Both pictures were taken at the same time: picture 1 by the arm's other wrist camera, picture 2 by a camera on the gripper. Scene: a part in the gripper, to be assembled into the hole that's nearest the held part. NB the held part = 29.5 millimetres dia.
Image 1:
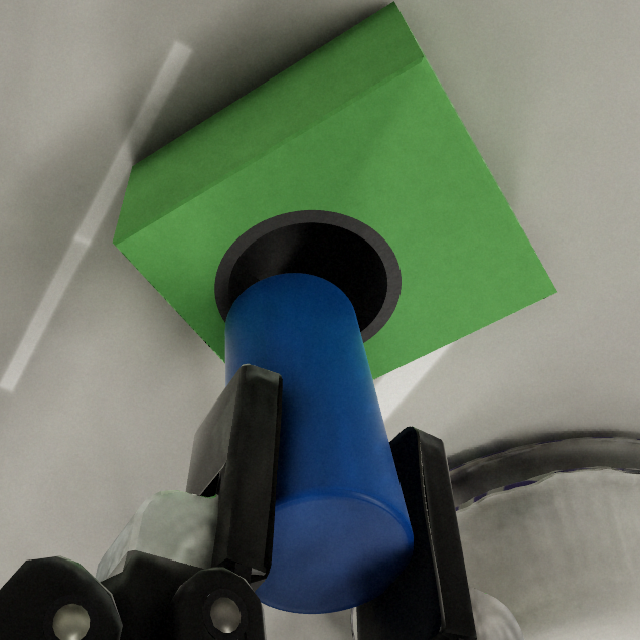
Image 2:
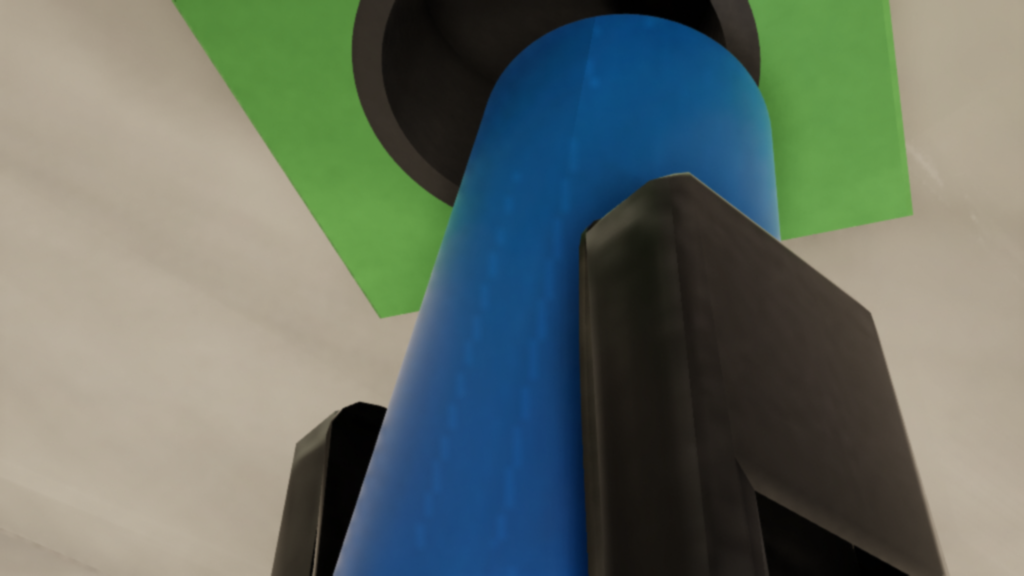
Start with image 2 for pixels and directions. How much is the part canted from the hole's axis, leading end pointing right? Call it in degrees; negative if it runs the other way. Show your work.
Leading end at (624, 142)
30 mm back along its center line: (599, 348)
If it were straight, that would be at (617, 361)
The difference has a component of 19.5 px left
At about 12.35 px/mm, that's 19.5 / 12.35 = 1.6 mm
Its rear end leans asin(1.6 / 30) = 3° that way, so its leading end points right
Final answer: 3
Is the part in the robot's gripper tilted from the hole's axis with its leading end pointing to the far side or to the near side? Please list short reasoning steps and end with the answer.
If it were straight, the part would be seen about 36° from end-on
It's seen about 33° from end-on
Its rear end leans 36 - 33 = 3° to the near side, so its leading end points to the far side
Final answer: Far side
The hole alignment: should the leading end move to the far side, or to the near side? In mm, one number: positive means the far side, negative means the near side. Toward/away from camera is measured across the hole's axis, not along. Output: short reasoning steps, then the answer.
Image 2: leading end at (624, 142), hole at (552, 82)
Image 1: leading end at (290, 326), hole at (308, 290)
Let g be the gap along the axis, d the offset away from image 2's camera, and s the offset to the right in image 2
s ≈ 7.9 mm
In image 2 it looks 5.1 mm out along the axis: 0.54 g + 0.84 d - 0.06 s = 5.1
In image 1 it looks -4.7 mm across the axis (right is positive): -1.0 d + 0.1 s = -4.7
Solving: g = 1.8 mm, d = 5.5 mm
Final answer: -5.5
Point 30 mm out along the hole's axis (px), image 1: (318, 386)
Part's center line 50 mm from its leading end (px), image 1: (314, 502)
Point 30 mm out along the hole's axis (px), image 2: (525, 290)
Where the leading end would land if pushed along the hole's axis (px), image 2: (624, 132)
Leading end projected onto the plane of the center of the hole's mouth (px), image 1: (290, 321)
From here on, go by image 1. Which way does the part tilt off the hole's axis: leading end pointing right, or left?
Left
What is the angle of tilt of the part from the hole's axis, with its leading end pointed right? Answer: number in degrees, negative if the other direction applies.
-2
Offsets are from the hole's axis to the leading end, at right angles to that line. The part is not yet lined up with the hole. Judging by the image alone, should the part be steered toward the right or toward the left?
Toward the right
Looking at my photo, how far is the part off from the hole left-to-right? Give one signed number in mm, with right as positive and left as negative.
-4.5 mm
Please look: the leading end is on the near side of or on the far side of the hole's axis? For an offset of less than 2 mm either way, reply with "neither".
Far side
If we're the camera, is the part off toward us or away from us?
away from us
